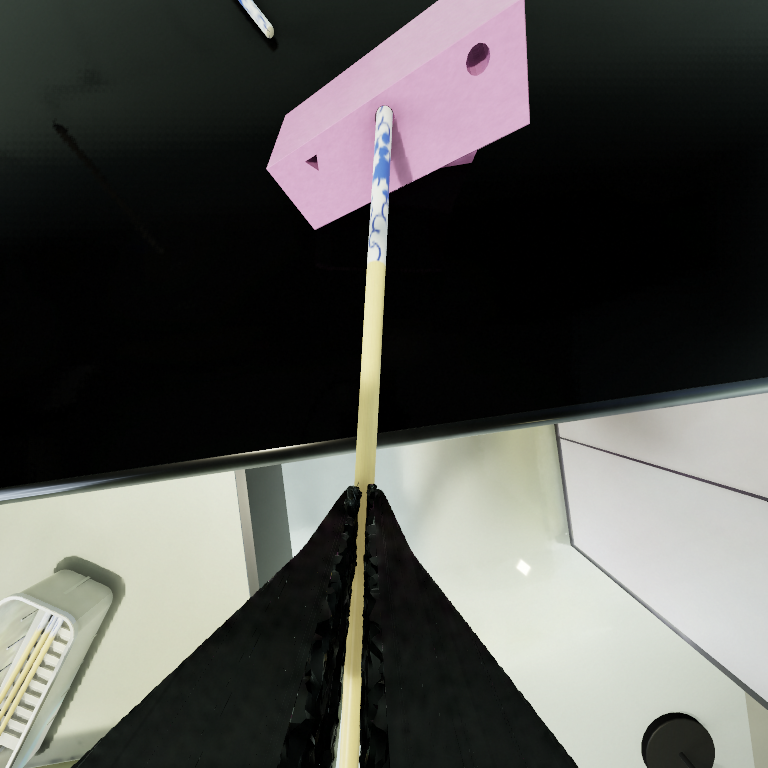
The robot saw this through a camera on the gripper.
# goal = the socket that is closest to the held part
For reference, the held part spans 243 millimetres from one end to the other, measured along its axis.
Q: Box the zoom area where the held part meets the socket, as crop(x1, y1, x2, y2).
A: crop(350, 70, 460, 180)
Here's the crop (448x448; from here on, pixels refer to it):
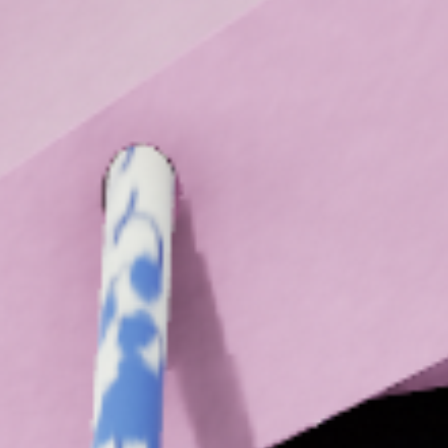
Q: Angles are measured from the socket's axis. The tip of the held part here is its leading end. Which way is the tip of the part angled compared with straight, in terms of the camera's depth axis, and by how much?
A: Toward the camera, 13°
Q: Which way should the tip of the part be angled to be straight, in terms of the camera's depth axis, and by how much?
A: Away from the camera, 13°
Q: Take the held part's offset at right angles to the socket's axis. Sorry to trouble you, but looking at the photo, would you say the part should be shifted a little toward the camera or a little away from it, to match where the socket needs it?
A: away
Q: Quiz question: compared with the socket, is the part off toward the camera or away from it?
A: Toward it
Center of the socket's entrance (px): (140,196)
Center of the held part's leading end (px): (141,177)
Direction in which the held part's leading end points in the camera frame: [0.04, -0.98, 0.21]
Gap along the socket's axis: 1 mm
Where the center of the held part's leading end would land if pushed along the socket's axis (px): (141,173)
